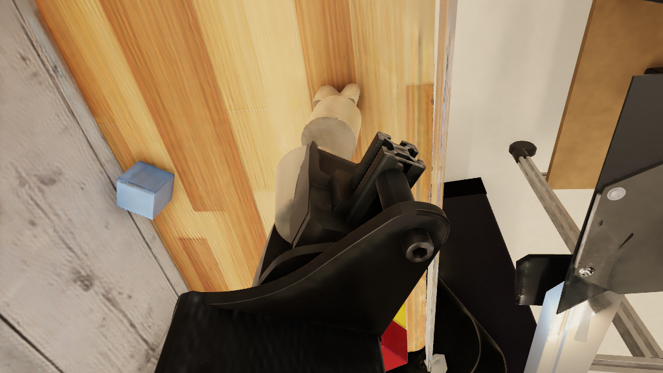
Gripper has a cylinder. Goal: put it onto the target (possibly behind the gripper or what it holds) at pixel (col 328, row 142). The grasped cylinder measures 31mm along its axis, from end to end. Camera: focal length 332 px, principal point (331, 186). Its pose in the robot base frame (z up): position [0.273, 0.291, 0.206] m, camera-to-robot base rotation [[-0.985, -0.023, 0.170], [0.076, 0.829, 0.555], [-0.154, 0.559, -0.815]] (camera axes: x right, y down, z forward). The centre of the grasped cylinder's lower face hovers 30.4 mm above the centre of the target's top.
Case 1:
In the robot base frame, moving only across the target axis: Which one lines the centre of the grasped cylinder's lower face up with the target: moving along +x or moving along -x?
-x
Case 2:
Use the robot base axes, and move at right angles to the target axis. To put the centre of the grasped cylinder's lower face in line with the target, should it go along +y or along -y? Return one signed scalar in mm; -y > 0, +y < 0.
-1.1
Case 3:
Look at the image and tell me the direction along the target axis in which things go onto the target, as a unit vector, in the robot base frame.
[0.00, 0.00, -1.00]
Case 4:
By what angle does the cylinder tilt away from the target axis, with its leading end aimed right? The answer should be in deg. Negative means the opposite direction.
-16
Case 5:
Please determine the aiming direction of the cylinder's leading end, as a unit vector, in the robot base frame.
[0.25, -0.11, -0.96]
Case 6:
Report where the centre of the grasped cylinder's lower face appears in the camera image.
(309, 172)
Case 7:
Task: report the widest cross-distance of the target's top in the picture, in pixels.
56
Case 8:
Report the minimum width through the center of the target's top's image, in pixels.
50
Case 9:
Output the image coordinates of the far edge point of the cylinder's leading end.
(300, 196)
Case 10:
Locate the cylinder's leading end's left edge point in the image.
(276, 165)
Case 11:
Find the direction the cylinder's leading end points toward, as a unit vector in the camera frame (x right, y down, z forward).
[-0.11, -0.63, 0.77]
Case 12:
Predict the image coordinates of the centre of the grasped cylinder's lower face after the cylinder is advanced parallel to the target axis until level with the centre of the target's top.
(322, 140)
